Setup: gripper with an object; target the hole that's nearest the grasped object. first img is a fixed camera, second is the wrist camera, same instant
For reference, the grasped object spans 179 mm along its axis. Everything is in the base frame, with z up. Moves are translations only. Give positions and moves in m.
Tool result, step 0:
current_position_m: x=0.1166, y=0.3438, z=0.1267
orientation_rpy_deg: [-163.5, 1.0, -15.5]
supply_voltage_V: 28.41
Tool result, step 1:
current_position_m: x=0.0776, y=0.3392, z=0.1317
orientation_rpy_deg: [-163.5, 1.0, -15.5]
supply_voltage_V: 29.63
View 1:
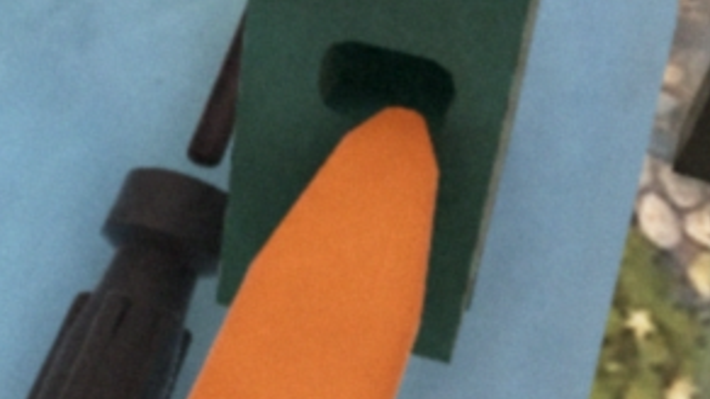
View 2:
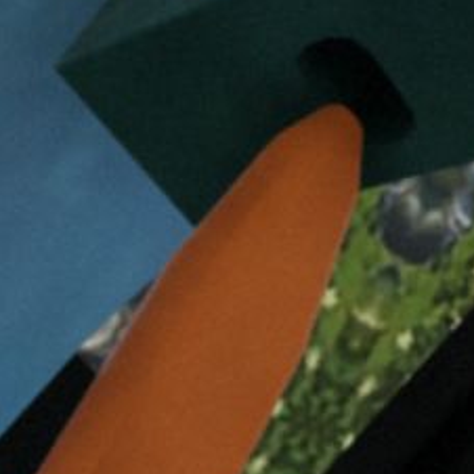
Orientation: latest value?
[-163.5, 1.0, -15.5]
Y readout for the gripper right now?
0.3392 m
